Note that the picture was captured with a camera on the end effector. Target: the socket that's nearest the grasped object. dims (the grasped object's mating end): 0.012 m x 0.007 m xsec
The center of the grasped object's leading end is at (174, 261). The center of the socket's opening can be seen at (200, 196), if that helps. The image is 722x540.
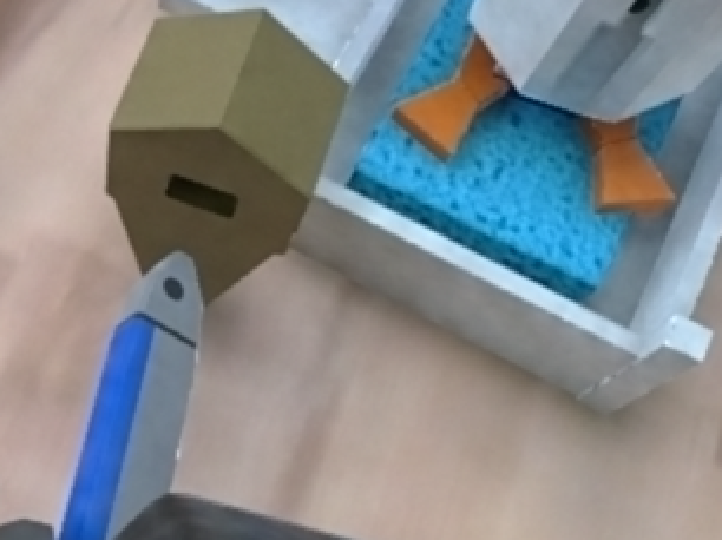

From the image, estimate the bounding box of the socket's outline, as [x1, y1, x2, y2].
[163, 171, 240, 219]
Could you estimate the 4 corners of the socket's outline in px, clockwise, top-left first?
(168, 171), (240, 196), (232, 219), (163, 195)
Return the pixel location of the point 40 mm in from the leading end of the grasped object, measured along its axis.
(122, 485)
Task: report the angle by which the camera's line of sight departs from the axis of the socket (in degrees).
58.4°
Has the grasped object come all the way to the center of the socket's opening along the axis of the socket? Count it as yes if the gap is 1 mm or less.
no
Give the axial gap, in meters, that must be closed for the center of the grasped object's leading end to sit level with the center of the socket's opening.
0.0163 m
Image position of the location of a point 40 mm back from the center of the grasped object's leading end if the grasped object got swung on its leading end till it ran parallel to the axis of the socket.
(86, 492)
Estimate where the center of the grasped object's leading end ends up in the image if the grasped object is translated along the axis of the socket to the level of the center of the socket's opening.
(206, 178)
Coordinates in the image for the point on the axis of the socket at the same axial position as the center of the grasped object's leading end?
(170, 276)
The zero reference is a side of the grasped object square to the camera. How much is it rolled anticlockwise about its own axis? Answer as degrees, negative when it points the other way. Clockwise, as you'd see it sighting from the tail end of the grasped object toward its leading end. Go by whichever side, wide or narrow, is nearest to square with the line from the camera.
-28.1
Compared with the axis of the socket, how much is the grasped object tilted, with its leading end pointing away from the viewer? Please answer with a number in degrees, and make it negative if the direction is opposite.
11.7
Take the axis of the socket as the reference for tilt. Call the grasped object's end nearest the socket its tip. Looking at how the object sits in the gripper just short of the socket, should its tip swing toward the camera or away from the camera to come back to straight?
Its tip should swing 11.7° toward the camera.
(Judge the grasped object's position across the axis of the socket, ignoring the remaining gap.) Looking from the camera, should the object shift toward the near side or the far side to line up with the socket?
Far side
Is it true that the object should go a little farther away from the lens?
Yes
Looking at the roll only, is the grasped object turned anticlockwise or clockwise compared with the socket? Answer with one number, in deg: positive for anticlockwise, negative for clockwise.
-27.4
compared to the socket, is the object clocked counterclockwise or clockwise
clockwise
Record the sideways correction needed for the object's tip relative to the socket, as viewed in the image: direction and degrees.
Right, 6.3°
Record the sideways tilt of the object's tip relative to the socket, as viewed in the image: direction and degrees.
Left, 6.3°
